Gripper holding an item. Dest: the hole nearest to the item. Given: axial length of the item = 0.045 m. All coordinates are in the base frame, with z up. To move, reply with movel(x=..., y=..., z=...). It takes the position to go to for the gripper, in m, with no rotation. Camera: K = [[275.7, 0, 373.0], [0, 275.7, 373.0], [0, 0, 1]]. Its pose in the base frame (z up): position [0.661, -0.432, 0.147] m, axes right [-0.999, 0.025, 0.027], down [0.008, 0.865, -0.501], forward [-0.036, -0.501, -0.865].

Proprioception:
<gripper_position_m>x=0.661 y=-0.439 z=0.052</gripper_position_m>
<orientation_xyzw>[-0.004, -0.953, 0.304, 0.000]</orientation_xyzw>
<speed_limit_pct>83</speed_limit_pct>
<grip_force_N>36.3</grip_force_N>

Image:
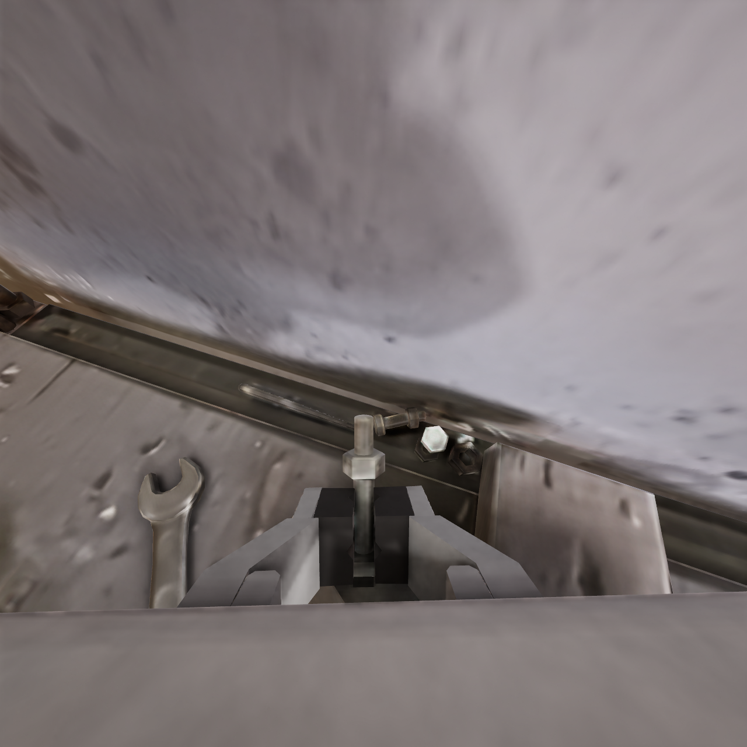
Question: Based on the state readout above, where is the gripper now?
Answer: x=0.661 y=-0.439 z=0.052
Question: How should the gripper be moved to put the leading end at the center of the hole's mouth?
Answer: movel(x=0.661, y=-0.437, z=0.051)
